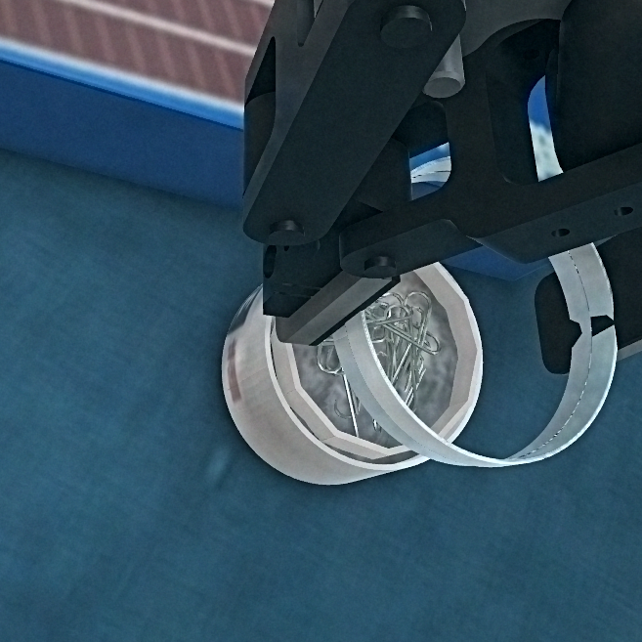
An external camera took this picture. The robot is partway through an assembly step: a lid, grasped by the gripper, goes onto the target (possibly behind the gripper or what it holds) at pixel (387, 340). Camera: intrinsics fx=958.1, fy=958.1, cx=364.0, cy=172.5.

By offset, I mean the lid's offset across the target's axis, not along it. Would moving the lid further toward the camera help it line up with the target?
No
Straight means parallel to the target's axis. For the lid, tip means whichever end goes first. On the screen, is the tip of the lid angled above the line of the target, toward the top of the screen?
Yes
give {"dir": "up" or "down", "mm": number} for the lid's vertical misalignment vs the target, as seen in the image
{"dir": "down", "mm": 2.0}
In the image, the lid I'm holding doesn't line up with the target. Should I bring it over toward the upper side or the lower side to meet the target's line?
upper
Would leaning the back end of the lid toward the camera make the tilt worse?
No
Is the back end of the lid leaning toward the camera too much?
No
